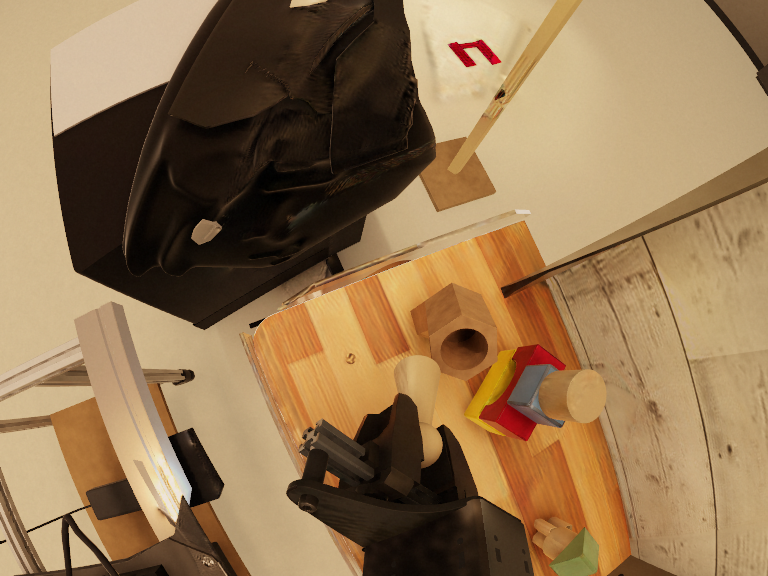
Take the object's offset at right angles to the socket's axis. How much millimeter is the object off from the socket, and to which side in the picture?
27.0 mm to the left

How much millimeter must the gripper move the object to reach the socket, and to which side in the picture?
27.0 mm to the right

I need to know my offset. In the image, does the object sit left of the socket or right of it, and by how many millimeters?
Left of it, 27.0 mm

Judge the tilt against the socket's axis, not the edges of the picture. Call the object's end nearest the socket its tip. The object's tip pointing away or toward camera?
toward
